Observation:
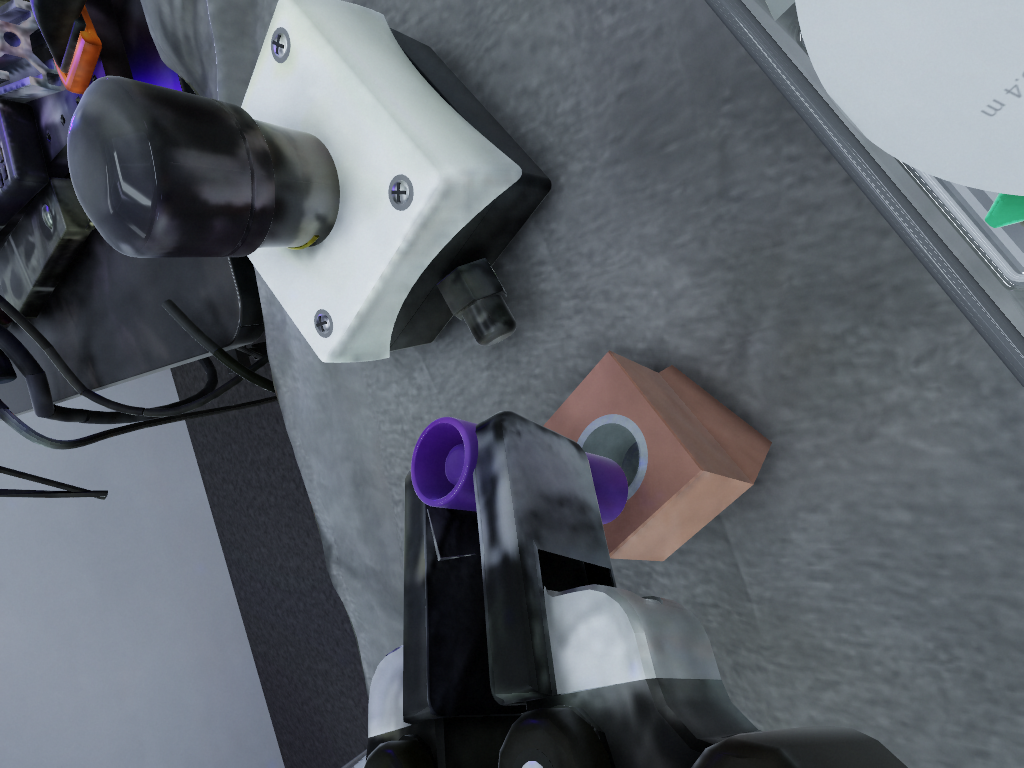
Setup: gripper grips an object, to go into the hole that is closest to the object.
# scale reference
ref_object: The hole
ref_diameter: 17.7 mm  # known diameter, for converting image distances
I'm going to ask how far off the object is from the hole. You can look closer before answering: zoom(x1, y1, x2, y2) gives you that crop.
zoom(240, 240, 710, 710)
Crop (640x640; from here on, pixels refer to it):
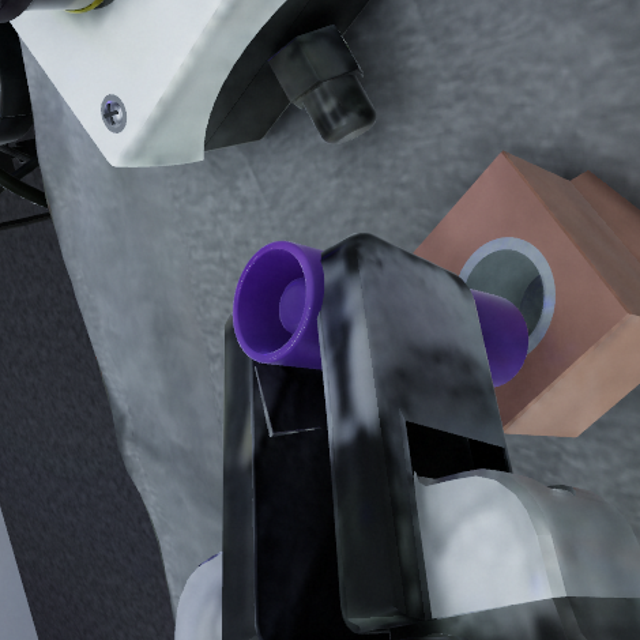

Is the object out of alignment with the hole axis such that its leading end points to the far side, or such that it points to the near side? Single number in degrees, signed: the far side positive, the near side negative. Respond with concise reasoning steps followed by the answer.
If it were straight, the object would be seen about 39° from end-on
It's seen about 33° from end-on
Its back end leans 39 - 33 = 6° to the near side, so its leading end points to the far side
Final answer: 6

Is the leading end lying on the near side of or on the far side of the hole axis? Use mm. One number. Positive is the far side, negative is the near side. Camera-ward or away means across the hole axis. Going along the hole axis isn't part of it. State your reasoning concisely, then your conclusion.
Leading end at (489, 340), hole at (501, 299)
Gap along the axis ≈ 10.5 mm
Pushed straight in, it lands at (529, 348)
Its miss has a component of 36.6 px to the near side
Scale that way ≈ 4.81 px/mm
Offset = 36.6 / 4.81 = 7.6 mm
Final answer: -7.6

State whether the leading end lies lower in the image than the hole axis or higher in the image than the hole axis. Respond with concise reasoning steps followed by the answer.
Leading end at (489, 340), hole at (501, 299)
Gap along the axis ≈ 10.5 mm
Pushed straight in, it lands at (529, 348)
Its miss has a component of 42.0 px toward the bottom of the picture
Scale that way ≈ 5.94 px/mm
Offset = 42.0 / 5.94 = 7.1 mm
Final answer: Lower
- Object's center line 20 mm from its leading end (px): (408, 326)
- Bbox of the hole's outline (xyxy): [462, 249, 543, 350]
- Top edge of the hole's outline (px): (510, 249)
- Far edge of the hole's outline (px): (463, 292)
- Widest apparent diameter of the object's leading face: 93 px
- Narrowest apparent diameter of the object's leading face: 77 px
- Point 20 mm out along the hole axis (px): (422, 279)
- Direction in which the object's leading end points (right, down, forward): [0.67, 0.24, 0.70]
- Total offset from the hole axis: 10.4 mm
